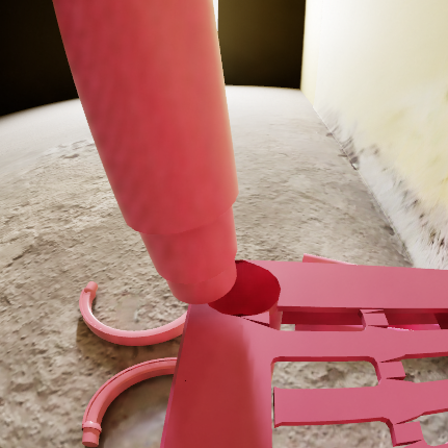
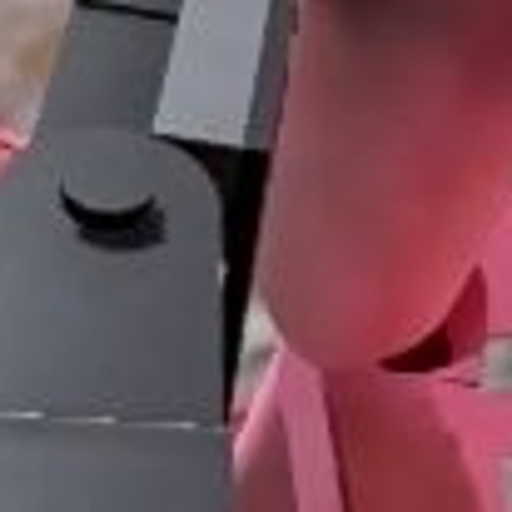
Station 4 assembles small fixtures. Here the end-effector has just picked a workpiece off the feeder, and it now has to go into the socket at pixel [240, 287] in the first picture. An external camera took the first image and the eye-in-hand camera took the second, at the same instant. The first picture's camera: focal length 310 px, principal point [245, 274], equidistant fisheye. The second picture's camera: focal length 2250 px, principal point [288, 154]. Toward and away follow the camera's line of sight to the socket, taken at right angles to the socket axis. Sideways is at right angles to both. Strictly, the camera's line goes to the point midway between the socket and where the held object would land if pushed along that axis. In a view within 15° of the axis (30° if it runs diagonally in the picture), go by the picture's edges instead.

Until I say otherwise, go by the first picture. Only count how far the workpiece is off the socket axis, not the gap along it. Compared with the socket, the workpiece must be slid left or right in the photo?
Right
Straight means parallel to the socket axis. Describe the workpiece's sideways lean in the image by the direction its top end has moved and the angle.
Left, 8°
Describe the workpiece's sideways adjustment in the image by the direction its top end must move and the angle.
Right, 8°
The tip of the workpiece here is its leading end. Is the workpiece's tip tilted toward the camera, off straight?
No.
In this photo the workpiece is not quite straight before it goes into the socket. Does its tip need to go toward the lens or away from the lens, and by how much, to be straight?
Toward the lens, 7°
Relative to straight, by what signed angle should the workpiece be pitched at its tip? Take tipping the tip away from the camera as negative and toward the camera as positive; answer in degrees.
+7°
